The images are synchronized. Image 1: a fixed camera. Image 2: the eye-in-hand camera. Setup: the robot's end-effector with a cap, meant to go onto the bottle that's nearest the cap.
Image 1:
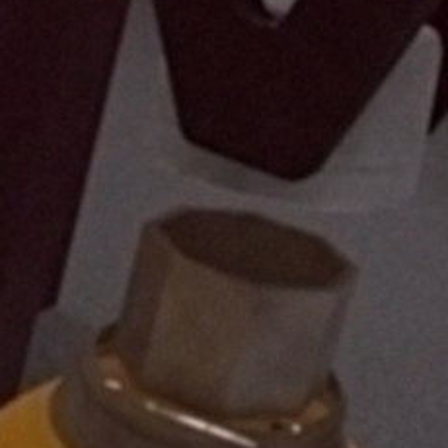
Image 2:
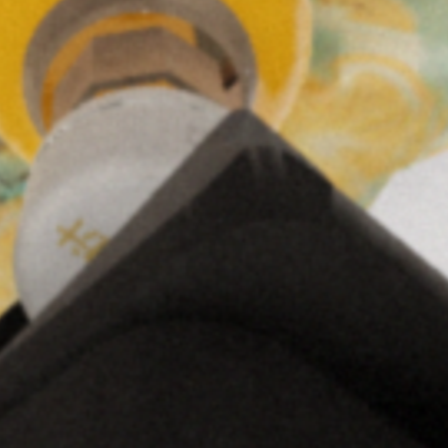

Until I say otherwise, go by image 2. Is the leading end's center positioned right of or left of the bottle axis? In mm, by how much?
0.5 mm right

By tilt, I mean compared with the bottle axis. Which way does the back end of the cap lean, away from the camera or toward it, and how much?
Toward the camera, 2.2 degrees.

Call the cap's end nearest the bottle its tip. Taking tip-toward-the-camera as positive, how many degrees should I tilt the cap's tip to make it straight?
2.2 degrees

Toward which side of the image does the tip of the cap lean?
Right

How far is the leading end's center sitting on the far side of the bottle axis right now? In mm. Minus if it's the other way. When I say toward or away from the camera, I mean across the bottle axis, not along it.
0.3

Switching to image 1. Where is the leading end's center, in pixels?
(283, 166)

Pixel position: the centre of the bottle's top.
(255, 246)

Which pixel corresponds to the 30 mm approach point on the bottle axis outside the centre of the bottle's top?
(323, 4)

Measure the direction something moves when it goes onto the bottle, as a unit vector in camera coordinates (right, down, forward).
[-0.30, 0.93, 0.19]

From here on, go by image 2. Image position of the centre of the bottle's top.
(145, 156)

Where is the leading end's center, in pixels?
(152, 198)

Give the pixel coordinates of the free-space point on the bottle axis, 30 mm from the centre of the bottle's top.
(154, 287)

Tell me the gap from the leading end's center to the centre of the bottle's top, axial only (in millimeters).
10.5

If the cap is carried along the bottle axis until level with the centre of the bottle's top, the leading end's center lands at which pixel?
(149, 158)

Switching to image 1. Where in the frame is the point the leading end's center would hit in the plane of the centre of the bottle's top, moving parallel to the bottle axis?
(260, 248)
